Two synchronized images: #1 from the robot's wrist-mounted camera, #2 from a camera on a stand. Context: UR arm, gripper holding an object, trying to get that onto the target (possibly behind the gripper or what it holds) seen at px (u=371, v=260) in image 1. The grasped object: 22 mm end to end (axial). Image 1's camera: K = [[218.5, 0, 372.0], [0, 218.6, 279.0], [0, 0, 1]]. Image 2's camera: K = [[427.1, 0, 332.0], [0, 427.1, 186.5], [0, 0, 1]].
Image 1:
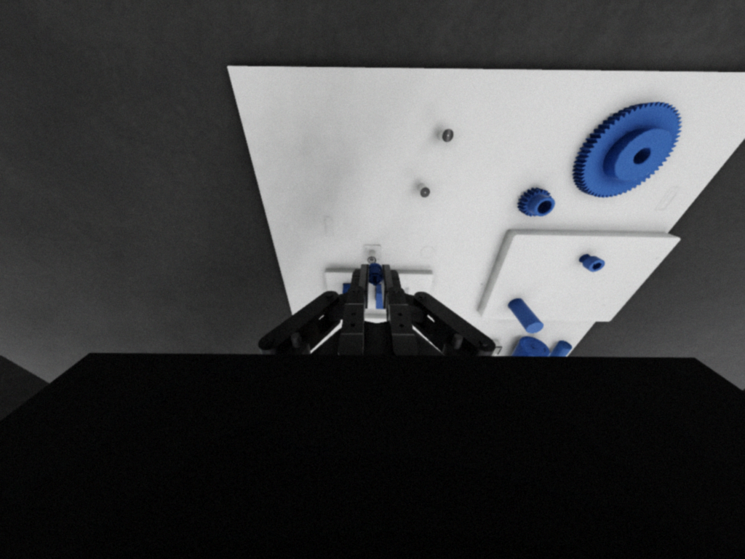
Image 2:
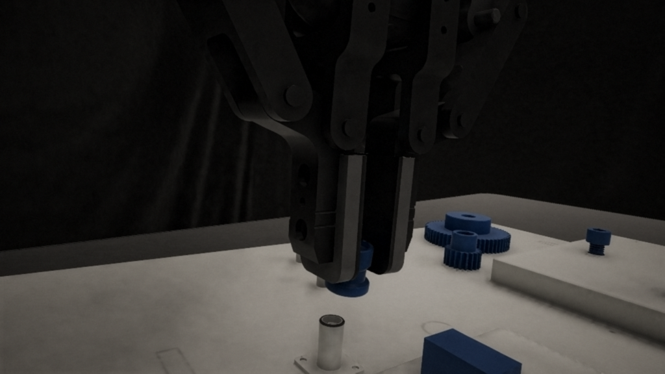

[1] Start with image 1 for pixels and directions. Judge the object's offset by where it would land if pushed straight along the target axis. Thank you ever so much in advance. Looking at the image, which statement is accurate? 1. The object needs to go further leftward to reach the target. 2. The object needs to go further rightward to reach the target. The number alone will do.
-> 1

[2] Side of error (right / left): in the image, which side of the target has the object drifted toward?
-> Right

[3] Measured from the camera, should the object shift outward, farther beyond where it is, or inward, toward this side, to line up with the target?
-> Inward

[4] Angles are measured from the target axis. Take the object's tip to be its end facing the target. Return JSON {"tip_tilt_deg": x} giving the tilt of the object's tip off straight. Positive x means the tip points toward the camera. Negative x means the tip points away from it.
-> {"tip_tilt_deg": 6}
